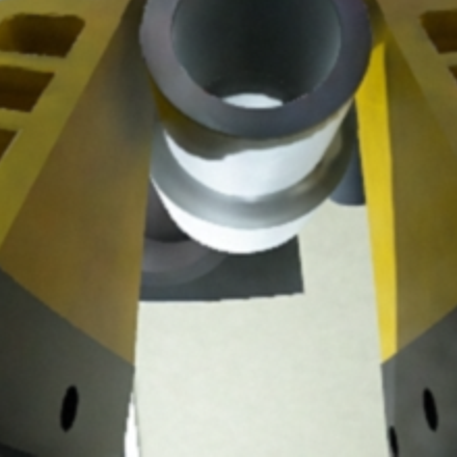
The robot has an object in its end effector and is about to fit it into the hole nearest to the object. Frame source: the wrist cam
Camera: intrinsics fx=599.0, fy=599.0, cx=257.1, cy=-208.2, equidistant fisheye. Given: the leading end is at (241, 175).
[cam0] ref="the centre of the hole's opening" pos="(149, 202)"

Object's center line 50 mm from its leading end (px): (248, 113)
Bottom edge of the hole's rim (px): (149, 271)
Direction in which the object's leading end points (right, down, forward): [-0.05, 0.76, 0.64]
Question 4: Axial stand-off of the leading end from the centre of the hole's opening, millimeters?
Hard to tell when looking along the axis: probably 0 to 18 mm. A look from the side would help.
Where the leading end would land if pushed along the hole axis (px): (242, 170)
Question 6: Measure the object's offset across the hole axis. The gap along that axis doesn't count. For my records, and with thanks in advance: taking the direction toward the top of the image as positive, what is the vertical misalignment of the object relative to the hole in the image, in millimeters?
+10 mm
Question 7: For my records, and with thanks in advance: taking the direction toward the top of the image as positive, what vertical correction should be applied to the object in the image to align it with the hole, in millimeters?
-10 mm
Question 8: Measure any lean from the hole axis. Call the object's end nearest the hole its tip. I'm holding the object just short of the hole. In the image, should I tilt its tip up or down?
Up
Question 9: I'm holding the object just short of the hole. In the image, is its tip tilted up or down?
Down
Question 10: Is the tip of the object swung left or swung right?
It's swung left.
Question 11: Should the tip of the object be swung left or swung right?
It should be swung right.
